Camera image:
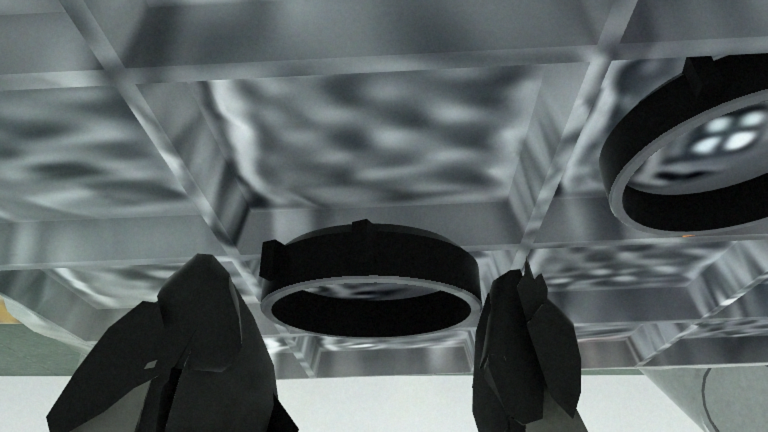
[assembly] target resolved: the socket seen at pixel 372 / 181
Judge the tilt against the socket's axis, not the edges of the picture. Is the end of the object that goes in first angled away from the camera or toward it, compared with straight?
toward
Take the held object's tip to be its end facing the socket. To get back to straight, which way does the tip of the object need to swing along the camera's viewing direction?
Away from the camera
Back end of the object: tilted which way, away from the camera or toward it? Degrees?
Away from the camera, 5°
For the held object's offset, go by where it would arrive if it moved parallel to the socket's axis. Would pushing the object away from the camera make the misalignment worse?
Yes
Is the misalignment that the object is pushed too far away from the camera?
Yes
